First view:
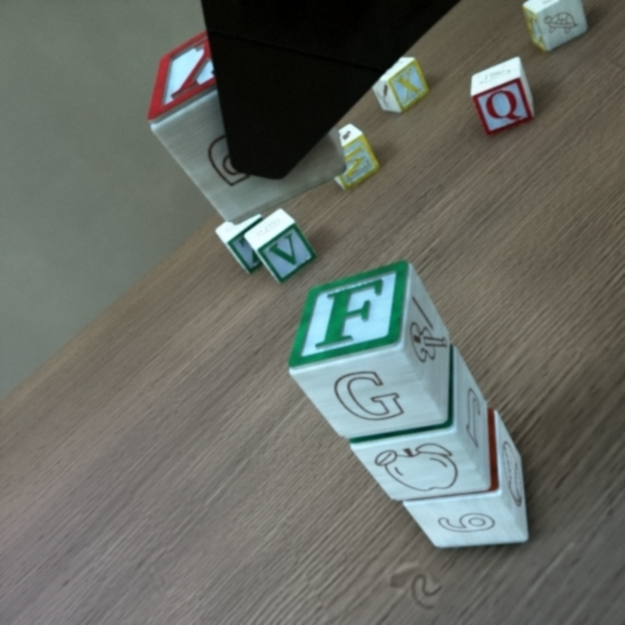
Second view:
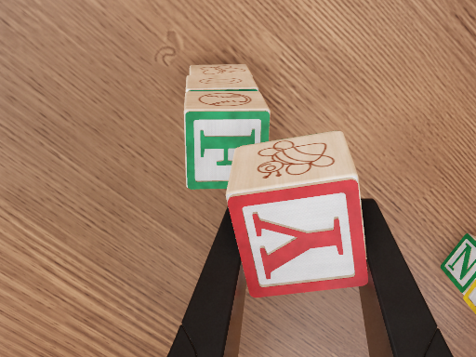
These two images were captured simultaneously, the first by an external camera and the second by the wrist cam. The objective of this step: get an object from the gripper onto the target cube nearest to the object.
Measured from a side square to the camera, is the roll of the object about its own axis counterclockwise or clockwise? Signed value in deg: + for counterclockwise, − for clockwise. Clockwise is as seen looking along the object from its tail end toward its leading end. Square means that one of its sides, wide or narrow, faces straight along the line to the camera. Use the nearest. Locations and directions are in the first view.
-15
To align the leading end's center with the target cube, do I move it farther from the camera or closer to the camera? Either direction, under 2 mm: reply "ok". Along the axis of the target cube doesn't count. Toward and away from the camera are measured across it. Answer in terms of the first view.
Closer
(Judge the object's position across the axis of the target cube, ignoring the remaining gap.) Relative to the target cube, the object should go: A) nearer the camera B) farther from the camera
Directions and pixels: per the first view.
A
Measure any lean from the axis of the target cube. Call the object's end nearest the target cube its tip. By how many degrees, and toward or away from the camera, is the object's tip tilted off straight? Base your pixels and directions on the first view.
10 degrees, away from the camera.
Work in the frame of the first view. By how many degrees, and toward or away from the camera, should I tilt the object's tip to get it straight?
10 degrees, toward the camera.
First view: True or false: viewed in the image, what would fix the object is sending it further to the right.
False
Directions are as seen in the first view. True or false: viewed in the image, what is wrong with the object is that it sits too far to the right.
True
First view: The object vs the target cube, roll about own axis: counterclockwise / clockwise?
Counterclockwise
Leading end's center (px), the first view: x=285, y=163
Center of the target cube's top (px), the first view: x=348, y=312
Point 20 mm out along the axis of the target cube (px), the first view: x=308, y=250
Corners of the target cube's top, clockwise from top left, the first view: x=309, y=288, x=408, y=258, x=398, y=342, x=285, y=368
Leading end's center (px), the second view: x=295, y=184
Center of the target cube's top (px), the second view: x=227, y=151
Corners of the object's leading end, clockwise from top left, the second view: x=235, y=146, x=341, y=128, x=352, y=220, x=254, y=233
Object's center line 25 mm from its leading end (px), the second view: x=299, y=232
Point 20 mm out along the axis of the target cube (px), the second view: x=232, y=173
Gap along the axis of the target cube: 34 mm
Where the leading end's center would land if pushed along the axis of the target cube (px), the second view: x=276, y=144
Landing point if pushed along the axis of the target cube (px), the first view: x=350, y=270
